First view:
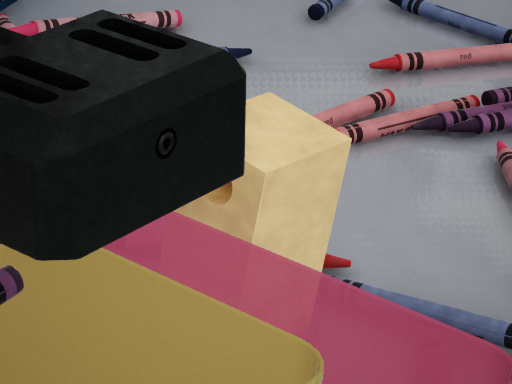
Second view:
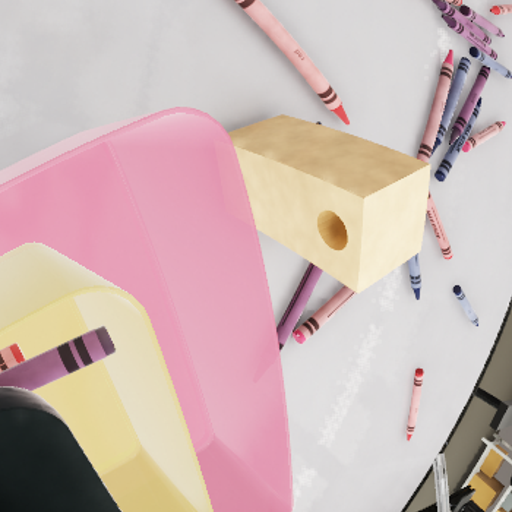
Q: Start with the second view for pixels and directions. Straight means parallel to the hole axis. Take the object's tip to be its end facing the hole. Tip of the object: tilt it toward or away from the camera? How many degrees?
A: Away, 9°

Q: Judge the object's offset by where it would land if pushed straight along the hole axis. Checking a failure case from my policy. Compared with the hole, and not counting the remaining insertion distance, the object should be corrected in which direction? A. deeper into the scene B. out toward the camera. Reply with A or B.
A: B

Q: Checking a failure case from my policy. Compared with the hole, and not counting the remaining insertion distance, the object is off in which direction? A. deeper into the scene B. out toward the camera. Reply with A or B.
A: A

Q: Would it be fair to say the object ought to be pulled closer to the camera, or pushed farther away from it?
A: pulled

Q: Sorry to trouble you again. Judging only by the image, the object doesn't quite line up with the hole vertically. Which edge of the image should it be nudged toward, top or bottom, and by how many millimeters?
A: Bottom, 2 mm
